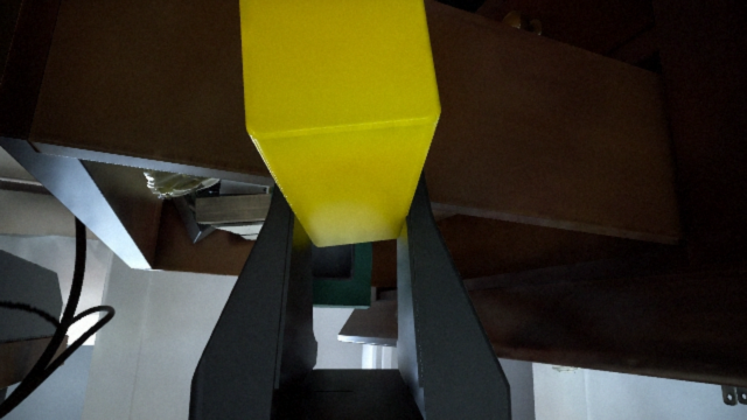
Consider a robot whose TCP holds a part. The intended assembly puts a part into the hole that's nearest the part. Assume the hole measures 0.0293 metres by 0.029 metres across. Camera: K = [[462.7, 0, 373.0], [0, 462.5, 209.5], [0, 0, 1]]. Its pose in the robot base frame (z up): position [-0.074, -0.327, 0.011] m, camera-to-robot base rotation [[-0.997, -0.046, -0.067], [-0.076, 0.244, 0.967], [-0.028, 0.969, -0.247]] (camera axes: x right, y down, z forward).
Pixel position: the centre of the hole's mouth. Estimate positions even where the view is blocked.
x=323, y=247

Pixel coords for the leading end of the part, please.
x=353, y=200

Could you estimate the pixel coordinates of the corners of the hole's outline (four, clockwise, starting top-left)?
x=295, y=217, x=353, y=219, x=351, y=278, x=291, y=276

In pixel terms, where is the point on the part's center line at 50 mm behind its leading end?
x=347, y=136

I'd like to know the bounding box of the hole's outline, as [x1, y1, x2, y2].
[291, 217, 353, 278]

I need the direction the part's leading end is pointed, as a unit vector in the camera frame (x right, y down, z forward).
[-0.02, 0.25, 0.97]

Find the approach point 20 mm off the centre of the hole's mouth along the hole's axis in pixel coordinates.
x=321, y=240

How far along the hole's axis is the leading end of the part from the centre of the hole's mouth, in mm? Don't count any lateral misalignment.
Hard to tell from nearly end-on: roughly 74 to 98 mm. A look from the side would settle it.

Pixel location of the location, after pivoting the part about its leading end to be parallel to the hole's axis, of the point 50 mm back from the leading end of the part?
x=361, y=137

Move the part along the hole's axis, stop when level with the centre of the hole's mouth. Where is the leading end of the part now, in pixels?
x=347, y=246

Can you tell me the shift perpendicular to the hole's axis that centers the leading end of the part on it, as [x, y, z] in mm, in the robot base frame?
[11.8, 0.0, 0.9]

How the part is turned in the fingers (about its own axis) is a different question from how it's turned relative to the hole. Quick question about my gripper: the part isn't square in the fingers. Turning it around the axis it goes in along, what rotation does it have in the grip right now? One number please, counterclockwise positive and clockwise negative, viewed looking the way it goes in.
7°

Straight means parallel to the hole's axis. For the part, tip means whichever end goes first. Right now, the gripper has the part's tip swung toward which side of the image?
Right

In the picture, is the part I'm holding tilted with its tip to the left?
No

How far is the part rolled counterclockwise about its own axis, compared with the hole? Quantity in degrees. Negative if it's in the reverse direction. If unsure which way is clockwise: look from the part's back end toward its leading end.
8

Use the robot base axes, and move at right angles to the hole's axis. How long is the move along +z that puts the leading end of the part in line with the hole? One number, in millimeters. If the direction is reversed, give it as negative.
0.9

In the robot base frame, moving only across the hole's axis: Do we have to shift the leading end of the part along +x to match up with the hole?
Yes

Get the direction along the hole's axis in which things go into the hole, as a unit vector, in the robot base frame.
[0.00, 1.00, 0.00]
